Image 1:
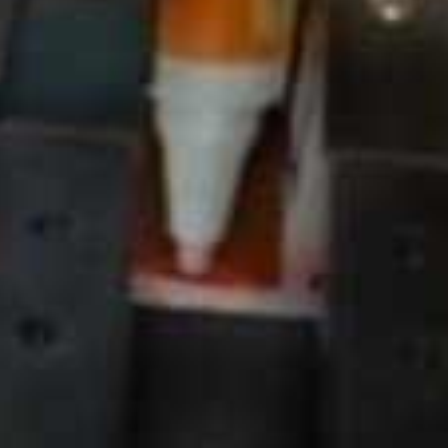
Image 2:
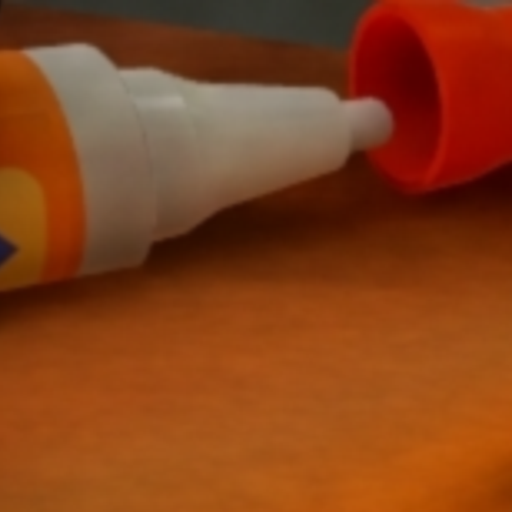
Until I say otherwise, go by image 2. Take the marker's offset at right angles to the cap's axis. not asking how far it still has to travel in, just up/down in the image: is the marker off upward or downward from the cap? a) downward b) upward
a
